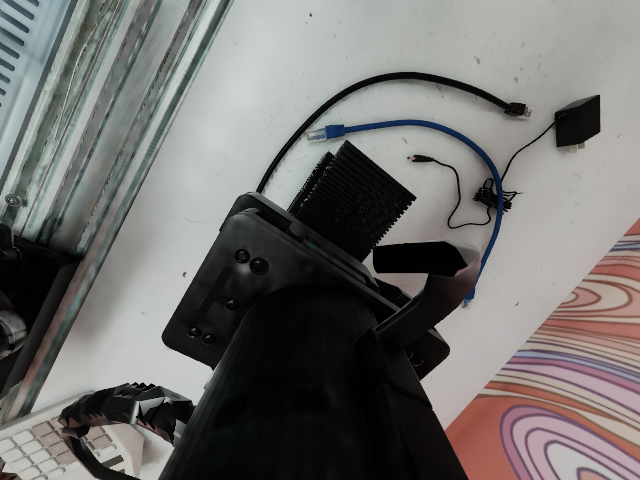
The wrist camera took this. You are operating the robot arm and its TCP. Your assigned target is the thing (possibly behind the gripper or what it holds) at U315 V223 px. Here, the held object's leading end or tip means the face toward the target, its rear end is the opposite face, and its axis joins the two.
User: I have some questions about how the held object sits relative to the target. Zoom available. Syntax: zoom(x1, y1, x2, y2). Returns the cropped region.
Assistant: zoom(210, 60, 490, 340)
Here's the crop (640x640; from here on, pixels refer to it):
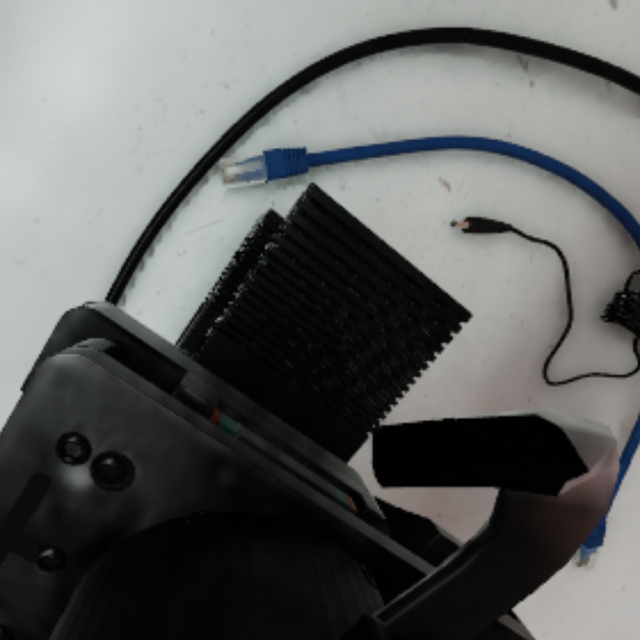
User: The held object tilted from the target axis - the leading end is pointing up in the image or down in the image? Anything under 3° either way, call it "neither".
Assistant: neither
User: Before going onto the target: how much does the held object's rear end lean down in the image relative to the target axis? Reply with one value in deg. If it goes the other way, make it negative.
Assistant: 2
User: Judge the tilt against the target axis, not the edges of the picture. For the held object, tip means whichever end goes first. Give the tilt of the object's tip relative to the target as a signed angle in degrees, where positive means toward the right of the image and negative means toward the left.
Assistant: +10°
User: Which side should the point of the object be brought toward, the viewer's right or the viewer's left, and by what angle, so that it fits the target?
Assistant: The viewer's left, 10°
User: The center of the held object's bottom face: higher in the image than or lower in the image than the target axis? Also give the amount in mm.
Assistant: Lower, 4 mm
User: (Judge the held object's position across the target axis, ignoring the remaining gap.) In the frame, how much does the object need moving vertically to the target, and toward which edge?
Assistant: 4 mm, toward the top edge
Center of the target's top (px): (241, 374)
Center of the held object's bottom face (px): (260, 405)
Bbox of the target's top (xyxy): [105, 205, 376, 515]
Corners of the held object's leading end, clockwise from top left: (299, 195), (439, 308), (229, 565), (100, 490)
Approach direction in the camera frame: [-0.19, -0.27, 0.94]
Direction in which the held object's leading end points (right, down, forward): [-0.02, -0.31, 0.95]
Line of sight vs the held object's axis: 17°
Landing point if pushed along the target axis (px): (241, 382)
